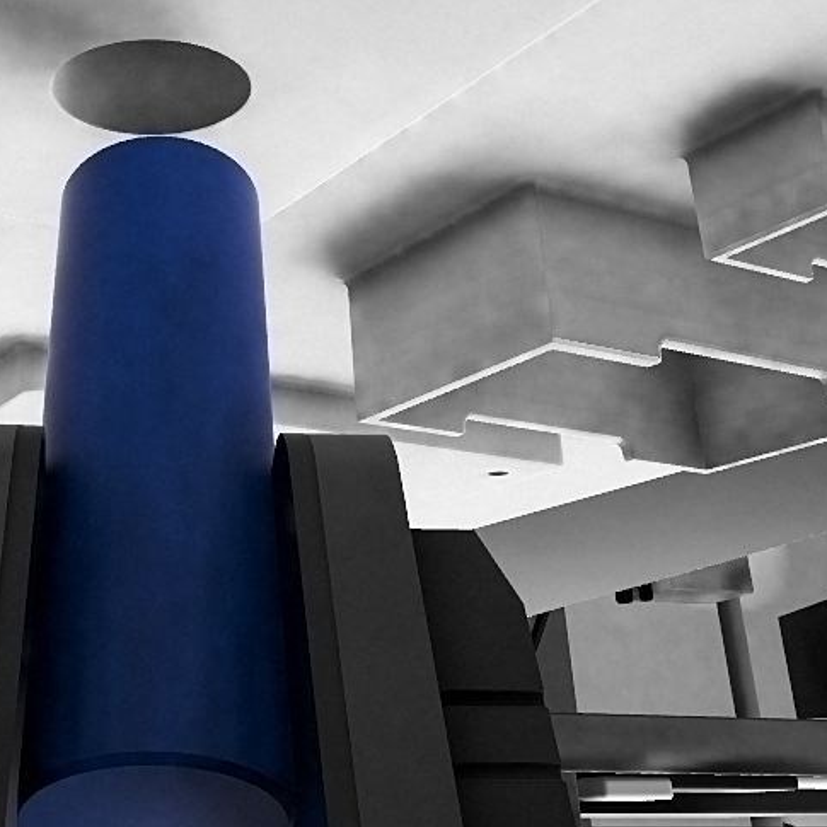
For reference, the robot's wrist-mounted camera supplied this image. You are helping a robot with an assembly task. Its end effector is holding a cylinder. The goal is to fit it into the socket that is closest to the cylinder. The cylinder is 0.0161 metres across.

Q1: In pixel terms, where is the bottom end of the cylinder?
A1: [160, 205]

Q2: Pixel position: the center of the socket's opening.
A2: [151, 91]

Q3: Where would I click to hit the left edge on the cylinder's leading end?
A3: [61, 204]

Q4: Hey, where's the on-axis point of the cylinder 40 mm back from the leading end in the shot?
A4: [155, 670]

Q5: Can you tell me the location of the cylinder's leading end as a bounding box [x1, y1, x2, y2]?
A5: [61, 132, 258, 272]

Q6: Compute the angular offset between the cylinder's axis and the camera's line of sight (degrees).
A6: 45°

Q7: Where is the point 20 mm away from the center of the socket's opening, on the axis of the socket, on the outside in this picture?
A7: [151, 314]

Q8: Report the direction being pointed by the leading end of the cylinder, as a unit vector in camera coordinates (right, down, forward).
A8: [0.01, -0.67, 0.75]

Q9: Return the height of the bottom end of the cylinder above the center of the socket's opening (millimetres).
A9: 10.9 mm

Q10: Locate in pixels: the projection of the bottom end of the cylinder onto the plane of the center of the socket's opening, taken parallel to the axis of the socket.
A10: [159, 87]

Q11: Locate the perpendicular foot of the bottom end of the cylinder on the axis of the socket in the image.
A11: [151, 208]

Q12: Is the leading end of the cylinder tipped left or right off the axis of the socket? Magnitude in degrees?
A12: Right, 1°

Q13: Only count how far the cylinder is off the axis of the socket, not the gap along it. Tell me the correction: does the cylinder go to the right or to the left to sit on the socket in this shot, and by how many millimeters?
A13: To the left, 0.7 millimeters

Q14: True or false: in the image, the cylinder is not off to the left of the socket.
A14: True

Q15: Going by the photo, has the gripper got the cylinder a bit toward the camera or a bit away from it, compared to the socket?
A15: A bit toward the camera, 0.6 mm.

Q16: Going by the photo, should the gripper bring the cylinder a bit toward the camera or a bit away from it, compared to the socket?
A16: A bit away from the camera, 0.6 mm.

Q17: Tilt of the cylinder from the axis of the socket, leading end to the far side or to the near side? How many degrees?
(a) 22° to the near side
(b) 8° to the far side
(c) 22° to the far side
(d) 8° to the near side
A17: c

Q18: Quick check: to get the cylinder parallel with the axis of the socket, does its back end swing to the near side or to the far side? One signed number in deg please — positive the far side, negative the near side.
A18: 22

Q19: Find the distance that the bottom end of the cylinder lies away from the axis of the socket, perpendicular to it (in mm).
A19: 1.0 mm
